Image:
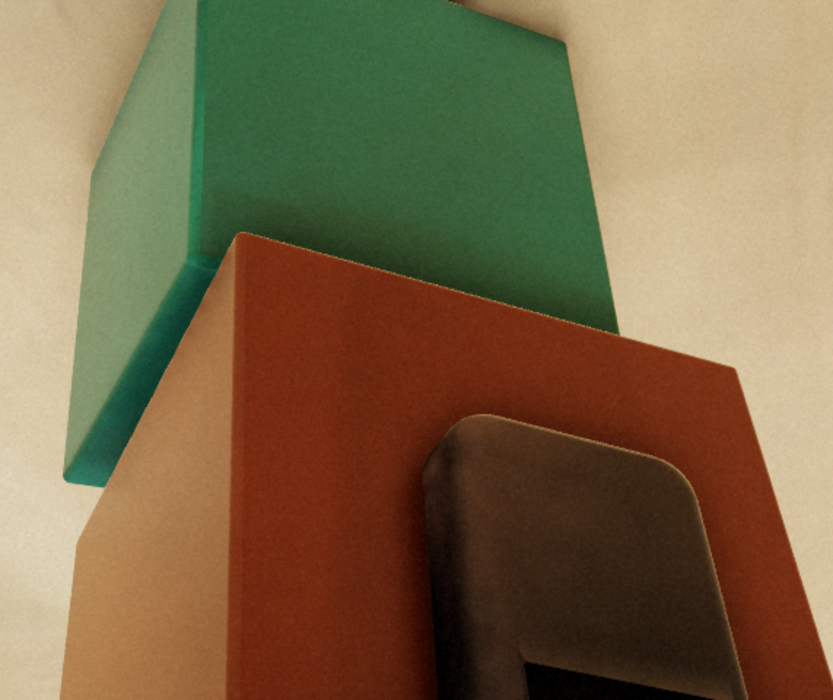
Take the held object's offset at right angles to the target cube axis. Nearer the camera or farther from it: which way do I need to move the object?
Farther from it.
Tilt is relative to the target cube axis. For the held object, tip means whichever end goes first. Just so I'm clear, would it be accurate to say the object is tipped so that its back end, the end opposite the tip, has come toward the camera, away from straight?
Yes
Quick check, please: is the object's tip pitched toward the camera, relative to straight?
No
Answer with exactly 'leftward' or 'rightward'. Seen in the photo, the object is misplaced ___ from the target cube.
rightward
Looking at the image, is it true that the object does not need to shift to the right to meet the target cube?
Yes
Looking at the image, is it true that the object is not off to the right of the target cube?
No
